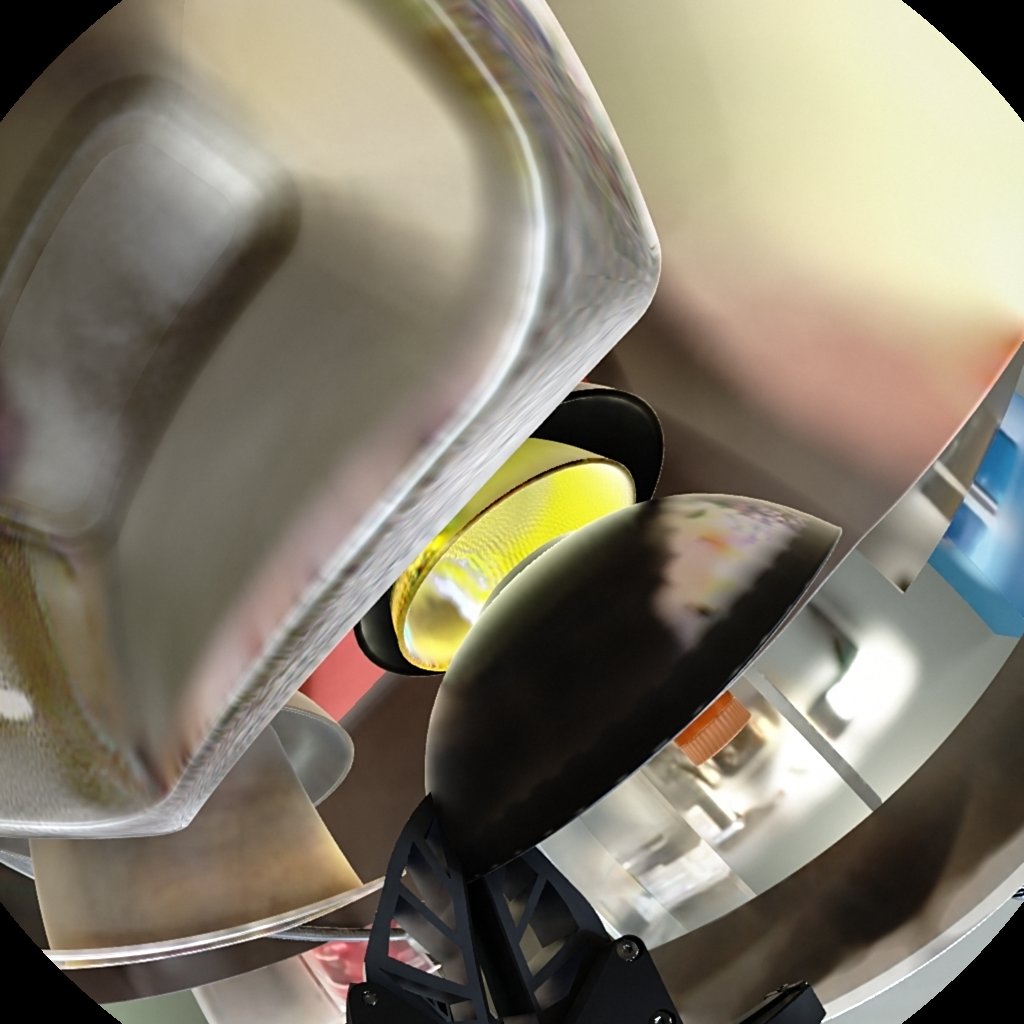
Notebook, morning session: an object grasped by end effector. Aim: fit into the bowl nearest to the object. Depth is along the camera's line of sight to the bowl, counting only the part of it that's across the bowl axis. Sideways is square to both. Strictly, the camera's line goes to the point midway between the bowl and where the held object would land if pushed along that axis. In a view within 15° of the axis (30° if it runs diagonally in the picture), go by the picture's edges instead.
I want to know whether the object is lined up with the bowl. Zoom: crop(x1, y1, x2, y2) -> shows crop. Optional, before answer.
crop(290, 370, 690, 770)
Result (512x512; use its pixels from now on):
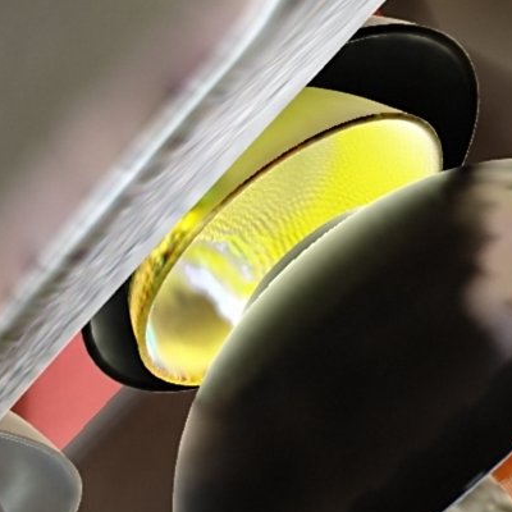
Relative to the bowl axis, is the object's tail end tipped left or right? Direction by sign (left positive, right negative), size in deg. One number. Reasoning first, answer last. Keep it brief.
Leading end at [320, 284]
50 mm back along its center line: [432, 402]
If it were straight, that would be at [429, 405]
The difference has a component of 4.0 px right
At about 3.6 px/mm, that's 4.0 / 3.6 = 1.1 mm
Its tail end leans asin(1.1 / 50) = 1° that way, so its leading end points left
=> -1
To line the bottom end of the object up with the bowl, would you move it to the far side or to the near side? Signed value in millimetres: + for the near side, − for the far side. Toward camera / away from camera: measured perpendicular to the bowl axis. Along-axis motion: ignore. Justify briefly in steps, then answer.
Leading end at [320, 284], bowl at [304, 267]
Gap along the axis ≈ 5.3 mm
Pushed straight in, it lands at [310, 272]
Its miss has a component of 7.5 px to the far side
Scale that way ≈ 1.34 px/mm
Offset = 7.5 / 1.34 = 5.6 mm
=> 5.6
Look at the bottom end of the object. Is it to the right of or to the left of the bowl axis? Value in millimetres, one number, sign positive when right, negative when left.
0.3
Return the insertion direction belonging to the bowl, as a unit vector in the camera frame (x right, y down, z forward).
[-0.58, -0.61, 0.54]
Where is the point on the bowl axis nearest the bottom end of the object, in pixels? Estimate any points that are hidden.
[315, 279]
